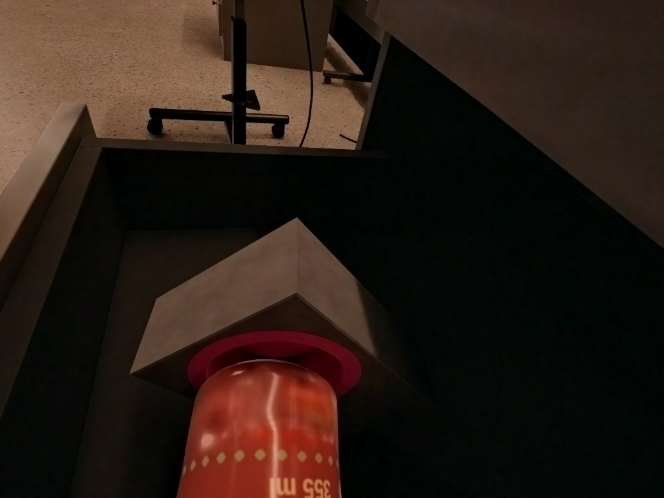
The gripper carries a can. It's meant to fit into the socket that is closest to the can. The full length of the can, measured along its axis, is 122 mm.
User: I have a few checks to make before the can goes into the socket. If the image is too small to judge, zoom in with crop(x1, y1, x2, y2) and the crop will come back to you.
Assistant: crop(140, 198, 440, 498)
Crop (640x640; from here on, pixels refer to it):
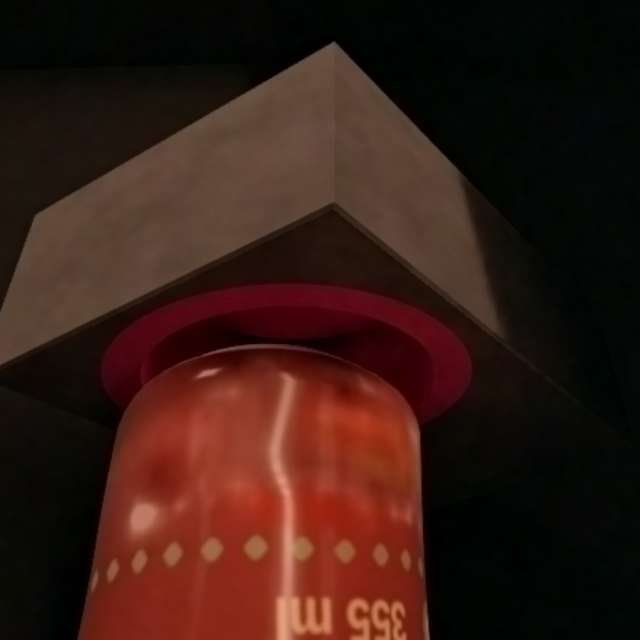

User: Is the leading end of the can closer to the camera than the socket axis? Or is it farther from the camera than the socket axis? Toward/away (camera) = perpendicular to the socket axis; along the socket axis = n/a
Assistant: farther

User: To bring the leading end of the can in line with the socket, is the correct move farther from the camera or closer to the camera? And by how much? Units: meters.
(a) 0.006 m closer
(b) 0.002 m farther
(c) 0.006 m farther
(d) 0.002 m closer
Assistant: a

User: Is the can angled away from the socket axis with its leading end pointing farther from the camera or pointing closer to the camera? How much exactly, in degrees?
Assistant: 0 degrees
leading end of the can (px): (276, 394)
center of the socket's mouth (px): (293, 382)
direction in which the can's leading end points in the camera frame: [-0.07, -0.70, 0.71]
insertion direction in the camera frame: [-0.07, -0.70, 0.71]
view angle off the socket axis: 64 degrees

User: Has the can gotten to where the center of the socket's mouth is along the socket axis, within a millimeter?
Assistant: yes
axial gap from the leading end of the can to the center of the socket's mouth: 0.000 m
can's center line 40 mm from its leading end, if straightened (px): (265, 593)
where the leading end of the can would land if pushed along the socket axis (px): (276, 393)
